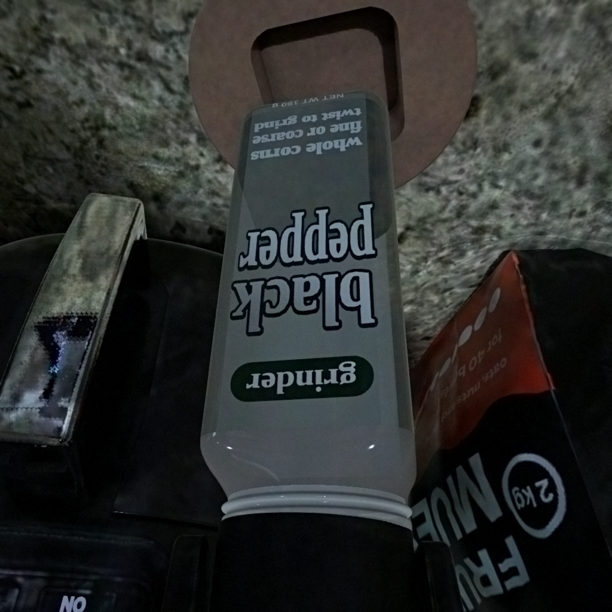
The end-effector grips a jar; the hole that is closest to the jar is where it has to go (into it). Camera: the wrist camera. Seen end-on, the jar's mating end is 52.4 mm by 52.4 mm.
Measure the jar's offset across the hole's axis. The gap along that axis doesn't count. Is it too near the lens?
No

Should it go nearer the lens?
Yes

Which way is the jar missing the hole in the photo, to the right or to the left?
It's missing it to the left.

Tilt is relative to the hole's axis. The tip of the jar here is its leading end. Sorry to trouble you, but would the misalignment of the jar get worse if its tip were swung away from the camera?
No

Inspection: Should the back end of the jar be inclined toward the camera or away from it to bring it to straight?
The back end should be inclined 10.8° toward the camera.
